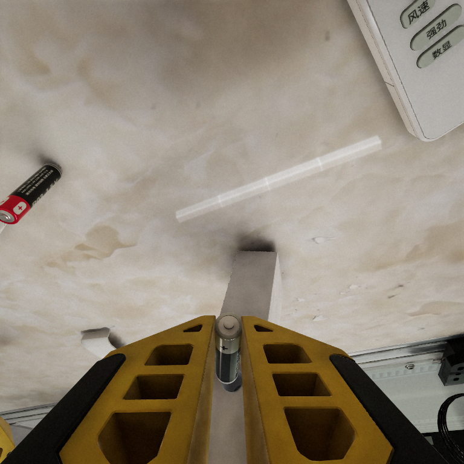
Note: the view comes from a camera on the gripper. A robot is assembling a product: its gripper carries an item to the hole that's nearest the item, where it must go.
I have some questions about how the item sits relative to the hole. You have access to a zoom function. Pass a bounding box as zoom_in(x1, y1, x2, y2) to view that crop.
zoom_in(200, 330, 300, 430)
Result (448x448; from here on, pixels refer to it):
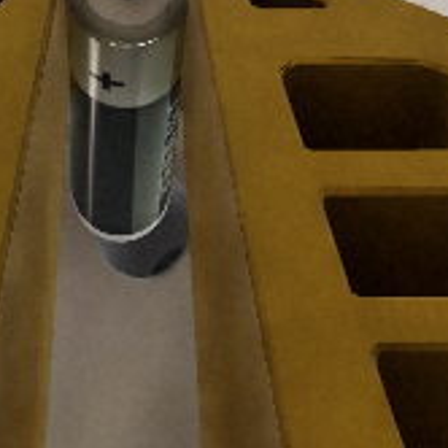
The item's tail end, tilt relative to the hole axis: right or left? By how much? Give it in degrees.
13.8 degrees right
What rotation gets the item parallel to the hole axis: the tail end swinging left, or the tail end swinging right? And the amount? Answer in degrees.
13.8 degrees left
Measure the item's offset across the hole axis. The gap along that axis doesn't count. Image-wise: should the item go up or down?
Up
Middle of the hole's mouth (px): [143, 223]
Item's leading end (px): [120, 189]
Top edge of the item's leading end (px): [121, 138]
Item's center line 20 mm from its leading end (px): [124, 106]
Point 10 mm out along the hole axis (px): [123, 191]
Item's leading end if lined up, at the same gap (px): [110, 169]
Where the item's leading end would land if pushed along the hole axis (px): [153, 242]
